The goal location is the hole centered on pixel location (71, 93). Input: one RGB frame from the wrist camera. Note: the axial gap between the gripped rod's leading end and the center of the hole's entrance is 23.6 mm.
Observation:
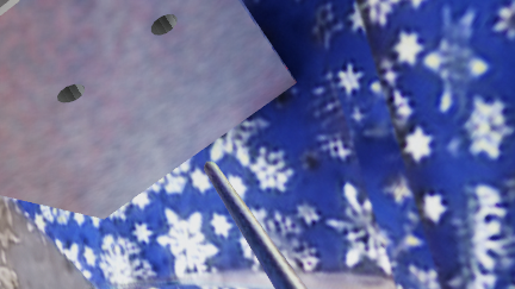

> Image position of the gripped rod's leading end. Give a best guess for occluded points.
(206, 161)
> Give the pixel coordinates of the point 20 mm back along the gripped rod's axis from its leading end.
(264, 249)
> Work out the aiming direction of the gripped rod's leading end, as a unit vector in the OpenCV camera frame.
[-0.55, -0.80, 0.25]
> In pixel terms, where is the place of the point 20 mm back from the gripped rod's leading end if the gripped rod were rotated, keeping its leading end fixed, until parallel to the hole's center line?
(264, 253)
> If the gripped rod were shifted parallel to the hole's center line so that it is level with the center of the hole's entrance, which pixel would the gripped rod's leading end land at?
(141, 58)
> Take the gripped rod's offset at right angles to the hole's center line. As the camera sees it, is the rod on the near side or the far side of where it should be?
the far side
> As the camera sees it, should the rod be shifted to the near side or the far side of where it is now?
the near side
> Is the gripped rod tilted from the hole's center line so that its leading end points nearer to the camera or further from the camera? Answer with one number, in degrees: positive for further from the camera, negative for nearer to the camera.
+6
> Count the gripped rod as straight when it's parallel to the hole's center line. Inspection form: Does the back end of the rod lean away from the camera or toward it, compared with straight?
The back end leans 6° toward the camera.
